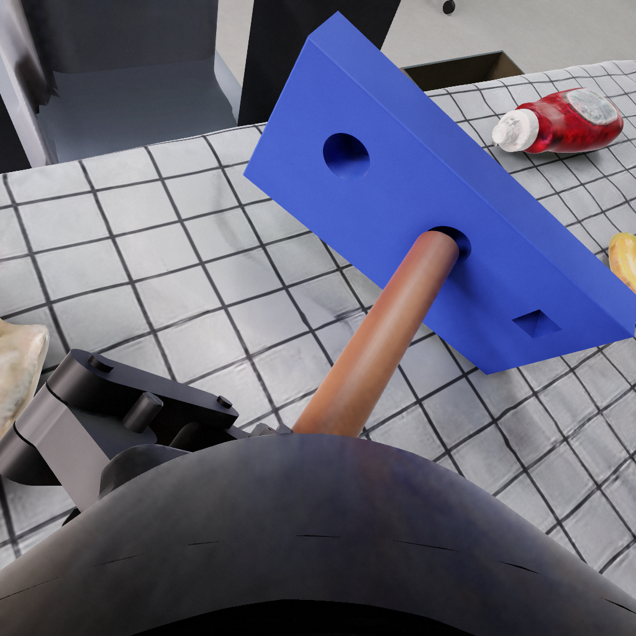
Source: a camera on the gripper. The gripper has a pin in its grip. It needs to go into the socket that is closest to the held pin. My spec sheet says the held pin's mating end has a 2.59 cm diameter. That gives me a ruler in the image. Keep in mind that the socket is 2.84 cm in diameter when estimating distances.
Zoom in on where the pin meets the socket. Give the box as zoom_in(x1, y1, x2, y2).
zoom_in(350, 200, 530, 380)
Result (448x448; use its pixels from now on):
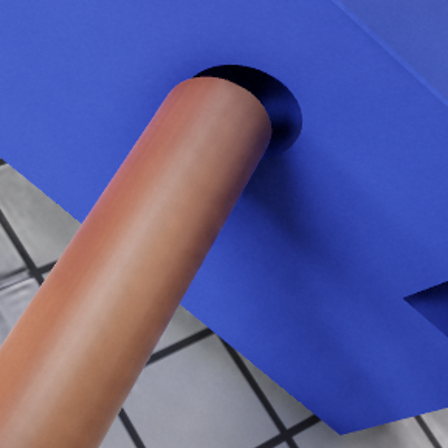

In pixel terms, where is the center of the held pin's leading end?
[218, 119]

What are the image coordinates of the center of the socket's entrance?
[239, 114]

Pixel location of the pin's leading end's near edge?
[236, 79]

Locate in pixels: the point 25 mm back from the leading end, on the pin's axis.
[176, 187]

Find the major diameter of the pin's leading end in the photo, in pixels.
112 px

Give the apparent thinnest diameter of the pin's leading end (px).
83 px

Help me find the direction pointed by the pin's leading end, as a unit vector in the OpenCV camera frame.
[0.51, -0.69, 0.51]

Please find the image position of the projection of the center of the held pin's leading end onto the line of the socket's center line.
[236, 120]

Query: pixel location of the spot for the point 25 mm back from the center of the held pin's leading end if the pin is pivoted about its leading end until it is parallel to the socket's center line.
[183, 192]

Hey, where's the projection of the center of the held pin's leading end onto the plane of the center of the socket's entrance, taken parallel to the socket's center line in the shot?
[221, 113]

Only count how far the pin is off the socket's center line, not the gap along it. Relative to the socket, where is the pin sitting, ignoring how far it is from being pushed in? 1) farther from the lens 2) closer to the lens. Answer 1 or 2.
1

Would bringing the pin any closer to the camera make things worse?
No

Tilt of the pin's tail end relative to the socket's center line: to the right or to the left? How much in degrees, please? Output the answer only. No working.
left, 4°

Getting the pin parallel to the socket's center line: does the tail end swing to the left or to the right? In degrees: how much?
right, 4°

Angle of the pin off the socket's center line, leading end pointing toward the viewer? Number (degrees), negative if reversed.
-1
